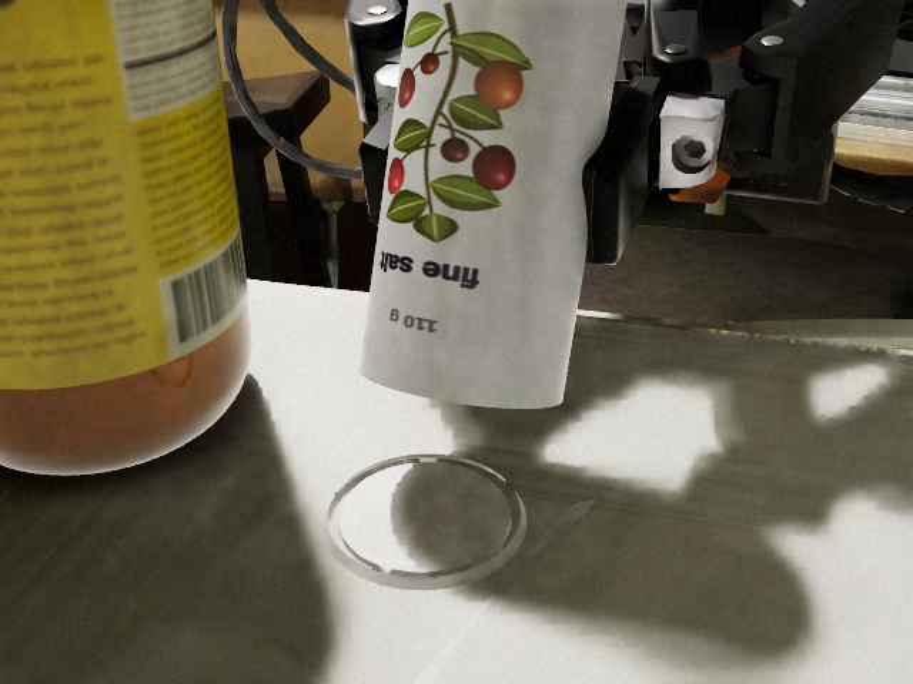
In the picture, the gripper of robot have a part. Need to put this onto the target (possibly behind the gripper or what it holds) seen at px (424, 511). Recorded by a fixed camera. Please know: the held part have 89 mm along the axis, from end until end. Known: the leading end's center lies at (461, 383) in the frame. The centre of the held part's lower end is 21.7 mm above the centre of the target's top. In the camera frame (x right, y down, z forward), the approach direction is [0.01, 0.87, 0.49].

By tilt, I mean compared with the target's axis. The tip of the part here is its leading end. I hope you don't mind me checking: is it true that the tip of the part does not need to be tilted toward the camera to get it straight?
Yes
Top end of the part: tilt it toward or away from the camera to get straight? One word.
toward
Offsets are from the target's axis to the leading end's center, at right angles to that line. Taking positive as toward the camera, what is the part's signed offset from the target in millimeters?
-13 mm
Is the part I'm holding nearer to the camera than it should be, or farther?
It's farther than it should be.
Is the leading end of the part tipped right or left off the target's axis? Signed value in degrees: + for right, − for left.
-9.3
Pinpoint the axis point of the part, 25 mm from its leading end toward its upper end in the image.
(479, 258)
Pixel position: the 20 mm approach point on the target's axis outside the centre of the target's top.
(421, 427)
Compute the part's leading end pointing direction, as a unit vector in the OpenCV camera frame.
[-0.14, 0.98, 0.14]
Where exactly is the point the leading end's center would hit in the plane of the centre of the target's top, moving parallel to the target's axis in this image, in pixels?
(461, 472)
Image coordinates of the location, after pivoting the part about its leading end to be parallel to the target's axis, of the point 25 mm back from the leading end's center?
(459, 268)
